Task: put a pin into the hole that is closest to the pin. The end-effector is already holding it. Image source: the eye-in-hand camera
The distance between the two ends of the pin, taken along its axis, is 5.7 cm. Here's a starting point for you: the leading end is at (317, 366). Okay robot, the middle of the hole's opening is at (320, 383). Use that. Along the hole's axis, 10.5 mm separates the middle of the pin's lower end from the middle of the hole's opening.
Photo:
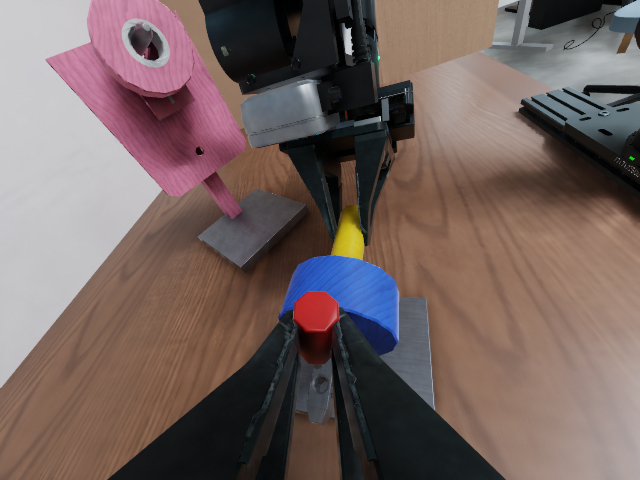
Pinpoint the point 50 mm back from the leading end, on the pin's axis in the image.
(316, 319)
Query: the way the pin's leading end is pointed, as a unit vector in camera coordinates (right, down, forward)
[0.00, 0.69, 0.72]
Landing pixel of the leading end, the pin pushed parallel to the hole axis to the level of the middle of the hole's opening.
(323, 373)
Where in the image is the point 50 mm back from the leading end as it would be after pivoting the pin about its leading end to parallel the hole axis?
(275, 321)
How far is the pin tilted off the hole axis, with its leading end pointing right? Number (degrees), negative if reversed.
-17
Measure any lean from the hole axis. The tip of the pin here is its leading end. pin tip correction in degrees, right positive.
17
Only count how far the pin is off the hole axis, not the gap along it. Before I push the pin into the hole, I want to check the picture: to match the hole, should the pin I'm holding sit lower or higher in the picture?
lower
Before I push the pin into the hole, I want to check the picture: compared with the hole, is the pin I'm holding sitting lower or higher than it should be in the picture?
higher
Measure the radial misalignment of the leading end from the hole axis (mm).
4.9 mm
